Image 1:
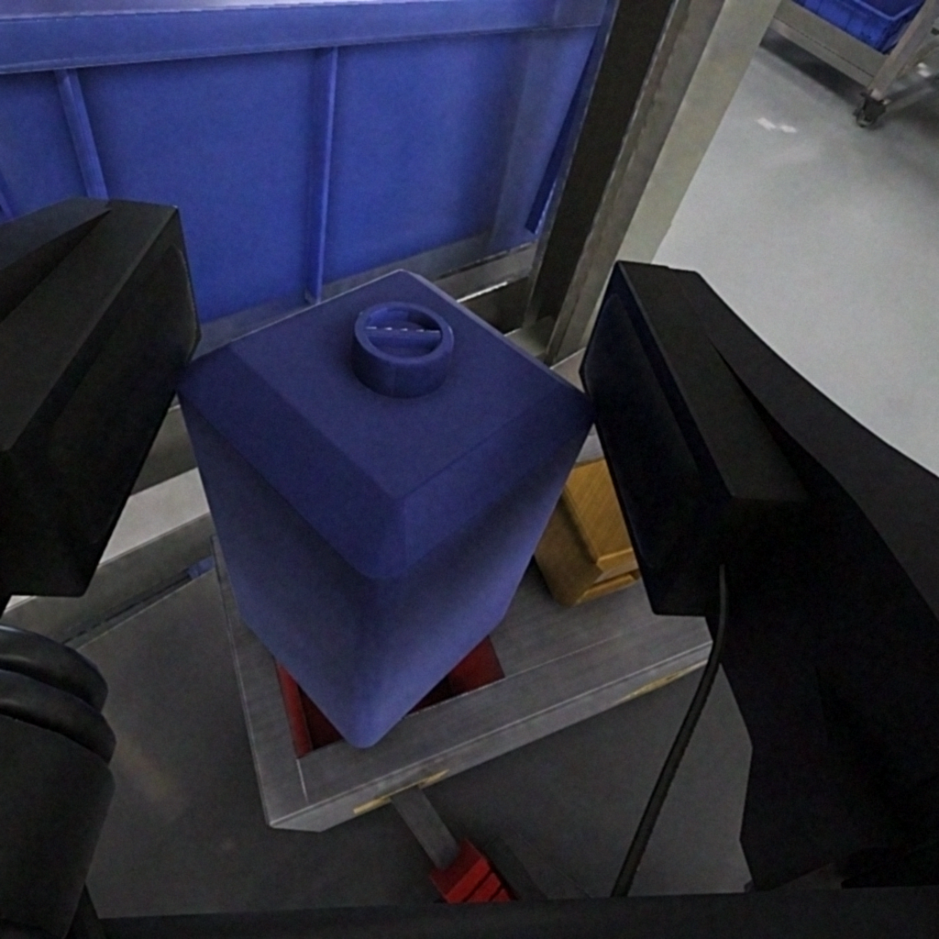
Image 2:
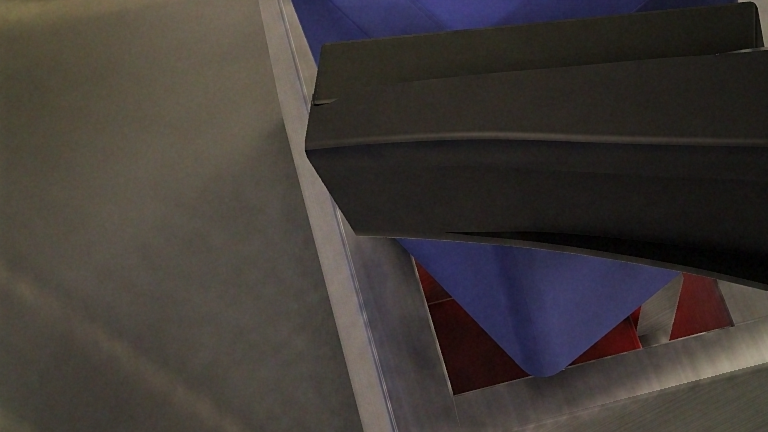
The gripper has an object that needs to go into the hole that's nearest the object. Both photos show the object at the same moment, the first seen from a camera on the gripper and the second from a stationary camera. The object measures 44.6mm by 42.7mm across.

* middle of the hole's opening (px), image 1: [376, 619]
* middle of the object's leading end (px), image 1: [375, 609]
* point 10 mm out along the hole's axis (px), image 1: [376, 605]
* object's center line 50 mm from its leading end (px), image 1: [389, 470]
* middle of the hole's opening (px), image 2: [549, 231]
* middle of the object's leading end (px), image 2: [551, 211]
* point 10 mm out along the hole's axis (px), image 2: [551, 200]
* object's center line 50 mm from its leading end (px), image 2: [511, 14]
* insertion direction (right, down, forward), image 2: [0.06, 0.49, 0.87]
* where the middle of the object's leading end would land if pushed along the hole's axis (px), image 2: [549, 233]
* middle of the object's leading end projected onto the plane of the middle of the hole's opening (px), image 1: [375, 619]

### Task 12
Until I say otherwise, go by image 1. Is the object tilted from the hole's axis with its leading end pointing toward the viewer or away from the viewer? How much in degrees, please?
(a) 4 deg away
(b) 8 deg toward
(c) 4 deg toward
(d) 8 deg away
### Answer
b

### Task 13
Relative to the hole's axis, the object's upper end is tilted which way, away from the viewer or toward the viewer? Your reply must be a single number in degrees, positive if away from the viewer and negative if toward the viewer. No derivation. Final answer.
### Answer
8

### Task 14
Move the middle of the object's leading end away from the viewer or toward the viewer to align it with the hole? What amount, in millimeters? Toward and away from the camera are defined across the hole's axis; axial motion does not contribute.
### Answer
away, 0.1 mm

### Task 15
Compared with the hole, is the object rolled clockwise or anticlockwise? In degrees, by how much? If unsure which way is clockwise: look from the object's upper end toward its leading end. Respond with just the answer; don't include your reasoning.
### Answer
anticlockwise, 24 deg

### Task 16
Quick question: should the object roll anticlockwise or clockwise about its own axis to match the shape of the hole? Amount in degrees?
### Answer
clockwise, 24 deg

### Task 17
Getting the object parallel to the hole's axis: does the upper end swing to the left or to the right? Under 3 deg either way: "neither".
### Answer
neither
